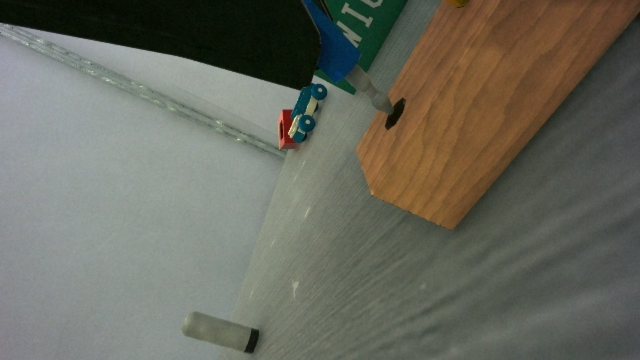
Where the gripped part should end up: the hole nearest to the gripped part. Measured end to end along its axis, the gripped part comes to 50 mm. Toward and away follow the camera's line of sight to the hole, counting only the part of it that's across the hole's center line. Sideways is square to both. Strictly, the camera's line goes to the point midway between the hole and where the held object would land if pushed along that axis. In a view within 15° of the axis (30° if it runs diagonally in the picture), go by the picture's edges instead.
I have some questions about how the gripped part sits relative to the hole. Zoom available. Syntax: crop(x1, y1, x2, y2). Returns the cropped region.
crop(290, 20, 460, 190)
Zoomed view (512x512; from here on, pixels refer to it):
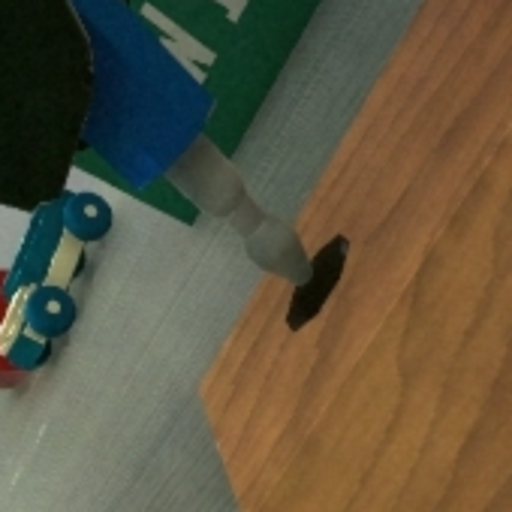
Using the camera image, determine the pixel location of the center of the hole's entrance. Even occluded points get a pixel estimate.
[316, 283]
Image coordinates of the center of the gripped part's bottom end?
[307, 279]
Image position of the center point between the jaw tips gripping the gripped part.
[121, 7]
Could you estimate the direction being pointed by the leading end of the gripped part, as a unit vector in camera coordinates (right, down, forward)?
[0.74, 0.56, 0.38]
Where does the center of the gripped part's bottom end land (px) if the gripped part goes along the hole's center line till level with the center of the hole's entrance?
[316, 284]
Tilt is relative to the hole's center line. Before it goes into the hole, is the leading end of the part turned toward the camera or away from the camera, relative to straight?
away
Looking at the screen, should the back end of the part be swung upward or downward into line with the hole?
downward
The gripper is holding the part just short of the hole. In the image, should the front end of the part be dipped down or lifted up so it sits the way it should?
up
